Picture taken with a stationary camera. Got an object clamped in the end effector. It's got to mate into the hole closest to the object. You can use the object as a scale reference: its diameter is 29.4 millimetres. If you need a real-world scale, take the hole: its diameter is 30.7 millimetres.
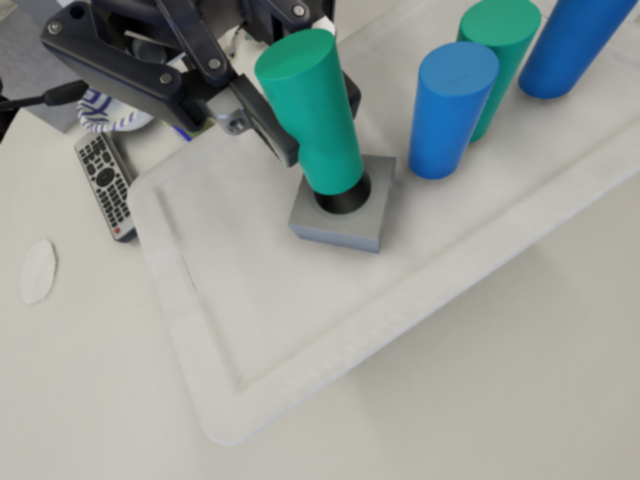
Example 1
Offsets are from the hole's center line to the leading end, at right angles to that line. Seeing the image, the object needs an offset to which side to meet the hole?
The right

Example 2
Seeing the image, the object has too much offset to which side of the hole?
The left

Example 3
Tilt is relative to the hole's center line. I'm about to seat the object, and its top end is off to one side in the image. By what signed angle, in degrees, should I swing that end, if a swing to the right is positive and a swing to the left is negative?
2°

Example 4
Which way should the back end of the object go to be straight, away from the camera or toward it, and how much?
Toward the camera, 12 degrees.

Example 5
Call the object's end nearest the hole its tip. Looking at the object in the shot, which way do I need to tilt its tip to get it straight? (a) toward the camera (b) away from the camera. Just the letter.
b

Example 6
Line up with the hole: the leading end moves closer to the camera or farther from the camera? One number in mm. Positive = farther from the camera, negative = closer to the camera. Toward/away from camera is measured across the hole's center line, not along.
-6

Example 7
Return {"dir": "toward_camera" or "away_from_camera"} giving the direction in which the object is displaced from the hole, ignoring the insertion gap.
{"dir": "away_from_camera"}

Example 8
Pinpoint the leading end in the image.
[335, 172]

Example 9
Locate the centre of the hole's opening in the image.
[341, 187]

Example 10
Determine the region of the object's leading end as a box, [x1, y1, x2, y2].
[308, 152, 363, 195]

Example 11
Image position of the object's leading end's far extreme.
[330, 154]

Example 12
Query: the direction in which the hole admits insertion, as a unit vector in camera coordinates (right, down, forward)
[0.22, 0.31, 0.92]

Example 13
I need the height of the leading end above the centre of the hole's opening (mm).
6

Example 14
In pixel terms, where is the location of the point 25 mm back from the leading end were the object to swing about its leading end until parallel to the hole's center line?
[325, 141]

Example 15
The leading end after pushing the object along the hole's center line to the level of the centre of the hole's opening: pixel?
[337, 179]

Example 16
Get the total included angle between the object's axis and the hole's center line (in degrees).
12
